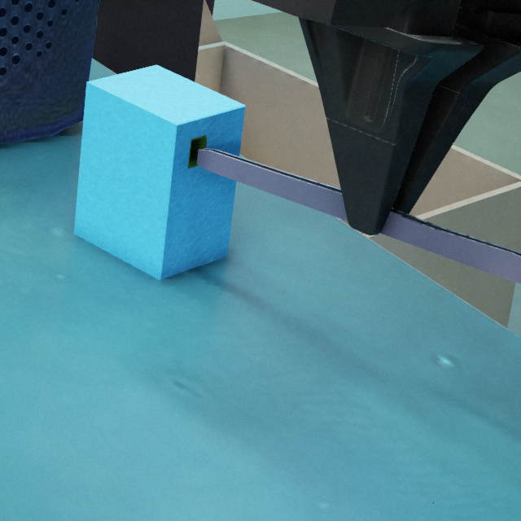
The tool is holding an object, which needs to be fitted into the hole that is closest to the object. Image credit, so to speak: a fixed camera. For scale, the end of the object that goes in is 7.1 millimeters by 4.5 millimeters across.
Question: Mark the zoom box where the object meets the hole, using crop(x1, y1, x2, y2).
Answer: crop(160, 120, 260, 220)
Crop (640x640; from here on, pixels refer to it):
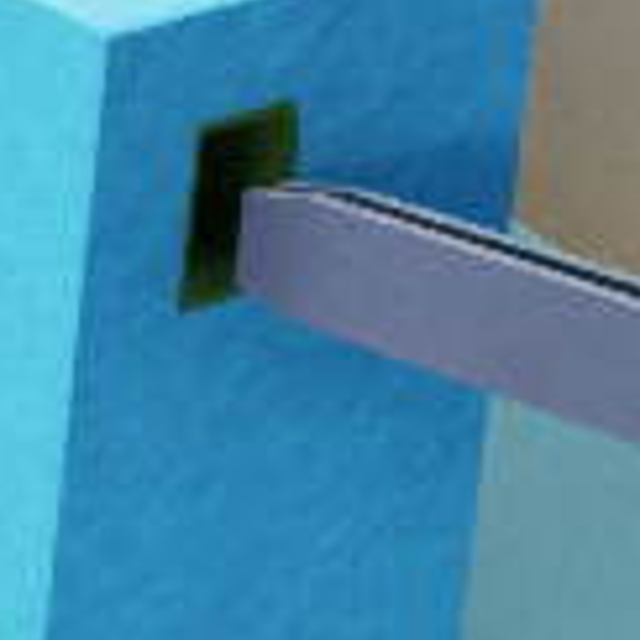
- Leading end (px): (265, 232)
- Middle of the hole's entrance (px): (240, 204)
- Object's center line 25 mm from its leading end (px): (616, 357)
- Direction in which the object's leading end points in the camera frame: [-0.74, -0.29, 0.60]
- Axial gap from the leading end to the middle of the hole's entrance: 2.5 mm
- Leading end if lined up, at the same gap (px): (273, 220)
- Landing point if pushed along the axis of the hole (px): (232, 216)

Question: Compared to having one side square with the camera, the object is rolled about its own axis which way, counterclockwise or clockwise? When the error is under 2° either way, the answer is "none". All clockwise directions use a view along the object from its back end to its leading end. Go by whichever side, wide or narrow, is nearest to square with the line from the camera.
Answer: Counterclockwise

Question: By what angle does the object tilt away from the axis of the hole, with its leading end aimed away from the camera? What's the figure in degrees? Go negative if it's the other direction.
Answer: 1

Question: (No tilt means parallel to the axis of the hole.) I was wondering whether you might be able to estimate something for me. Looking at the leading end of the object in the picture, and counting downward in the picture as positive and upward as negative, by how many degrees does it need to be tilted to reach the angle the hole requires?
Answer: -5°

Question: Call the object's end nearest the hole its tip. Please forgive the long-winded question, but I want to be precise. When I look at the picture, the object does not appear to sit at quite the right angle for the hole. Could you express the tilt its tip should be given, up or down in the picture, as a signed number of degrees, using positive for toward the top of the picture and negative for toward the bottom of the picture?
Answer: +5°
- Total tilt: 5°
